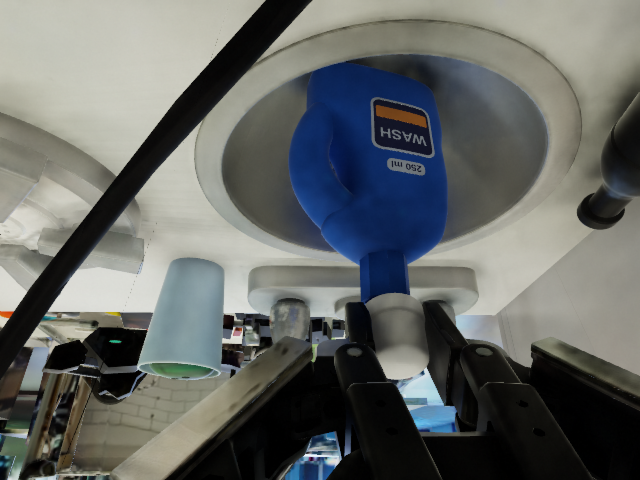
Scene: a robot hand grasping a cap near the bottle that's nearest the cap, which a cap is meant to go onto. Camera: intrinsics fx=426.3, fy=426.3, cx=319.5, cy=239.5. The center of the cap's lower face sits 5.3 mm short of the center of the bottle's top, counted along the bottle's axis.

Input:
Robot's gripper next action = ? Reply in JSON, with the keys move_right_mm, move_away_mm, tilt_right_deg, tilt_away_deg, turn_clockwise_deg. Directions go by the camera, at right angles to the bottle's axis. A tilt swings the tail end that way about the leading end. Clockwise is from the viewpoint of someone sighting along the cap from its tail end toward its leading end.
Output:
{"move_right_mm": -2.0, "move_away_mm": -0.2, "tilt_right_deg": -4, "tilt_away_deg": 24, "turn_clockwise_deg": 0}
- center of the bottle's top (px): (385, 302)
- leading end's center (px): (391, 315)
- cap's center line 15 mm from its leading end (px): (396, 345)
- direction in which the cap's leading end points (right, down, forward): [0.01, -0.61, 0.79]
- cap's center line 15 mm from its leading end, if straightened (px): (394, 352)
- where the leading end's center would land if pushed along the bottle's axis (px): (390, 302)
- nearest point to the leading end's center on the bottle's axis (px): (386, 315)
